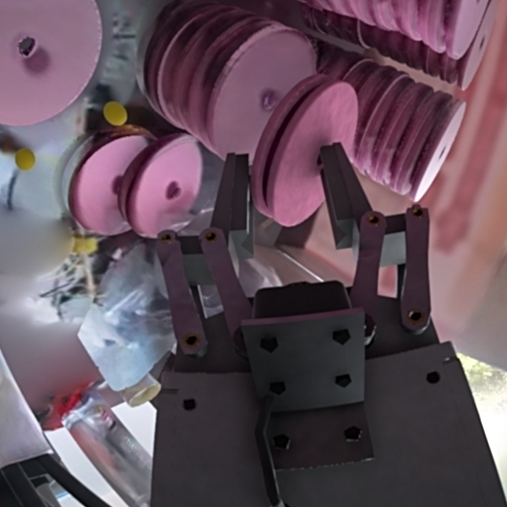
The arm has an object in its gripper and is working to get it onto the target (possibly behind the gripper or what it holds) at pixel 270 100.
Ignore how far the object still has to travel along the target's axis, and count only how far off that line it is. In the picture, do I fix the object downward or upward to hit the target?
Fix it upward in the picture.
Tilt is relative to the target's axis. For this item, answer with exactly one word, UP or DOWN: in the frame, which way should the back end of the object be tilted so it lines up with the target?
DOWN
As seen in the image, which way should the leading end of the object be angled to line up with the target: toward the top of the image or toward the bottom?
top
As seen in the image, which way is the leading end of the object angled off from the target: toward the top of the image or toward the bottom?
bottom
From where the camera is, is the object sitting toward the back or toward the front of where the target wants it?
back
